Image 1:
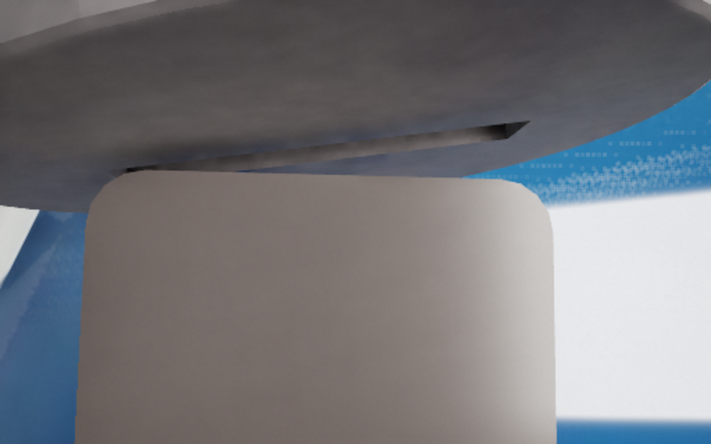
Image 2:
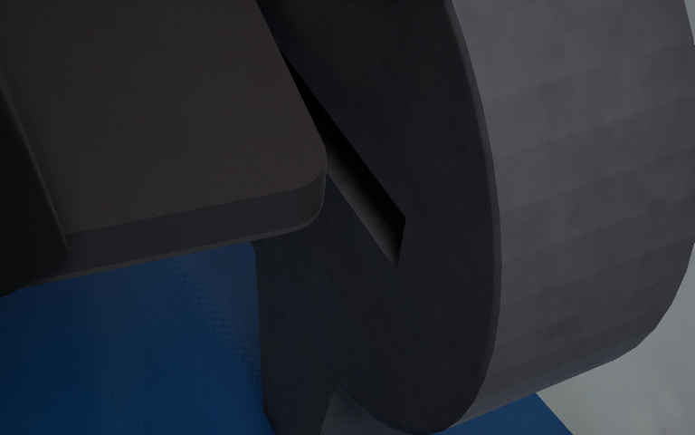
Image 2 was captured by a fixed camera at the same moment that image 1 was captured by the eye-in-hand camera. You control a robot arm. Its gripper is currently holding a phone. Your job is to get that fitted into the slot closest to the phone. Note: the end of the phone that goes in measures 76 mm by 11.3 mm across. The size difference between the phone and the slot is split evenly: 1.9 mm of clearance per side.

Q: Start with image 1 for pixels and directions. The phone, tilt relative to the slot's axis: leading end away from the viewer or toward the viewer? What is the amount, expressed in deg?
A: 0.6° toward
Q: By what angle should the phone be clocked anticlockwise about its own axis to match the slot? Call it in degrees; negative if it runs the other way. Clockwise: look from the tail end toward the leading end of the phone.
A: 0.8
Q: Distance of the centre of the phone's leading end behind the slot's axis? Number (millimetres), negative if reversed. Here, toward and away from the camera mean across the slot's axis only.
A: -14.9
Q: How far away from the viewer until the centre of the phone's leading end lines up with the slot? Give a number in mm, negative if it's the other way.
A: 14.9
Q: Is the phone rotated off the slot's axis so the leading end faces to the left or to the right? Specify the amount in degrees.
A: 8.5° right
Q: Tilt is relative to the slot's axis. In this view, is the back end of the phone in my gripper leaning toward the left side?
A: Yes
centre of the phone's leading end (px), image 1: [326, 179]
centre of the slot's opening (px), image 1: [323, 153]
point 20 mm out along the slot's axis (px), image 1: [336, 253]
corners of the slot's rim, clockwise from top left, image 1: [104, 170], [531, 120], [507, 139], [128, 184]
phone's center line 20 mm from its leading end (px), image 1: [324, 296]
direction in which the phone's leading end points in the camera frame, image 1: [0.01, -1.00, 0.09]
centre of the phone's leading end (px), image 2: [277, 70]
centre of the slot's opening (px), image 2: [309, 118]
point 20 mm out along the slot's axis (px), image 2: [222, 142]
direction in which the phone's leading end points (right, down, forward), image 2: [0.94, -0.19, 0.28]
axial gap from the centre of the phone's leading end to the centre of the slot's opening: 7.8 mm
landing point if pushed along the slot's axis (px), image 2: [312, 61]
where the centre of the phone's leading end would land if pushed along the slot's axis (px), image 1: [320, 135]
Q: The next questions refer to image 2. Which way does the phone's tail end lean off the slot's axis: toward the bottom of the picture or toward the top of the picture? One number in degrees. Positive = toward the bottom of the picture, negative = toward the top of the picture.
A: -5.1
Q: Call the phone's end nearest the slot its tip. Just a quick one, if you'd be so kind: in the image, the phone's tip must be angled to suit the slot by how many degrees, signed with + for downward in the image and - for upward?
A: -5.1°
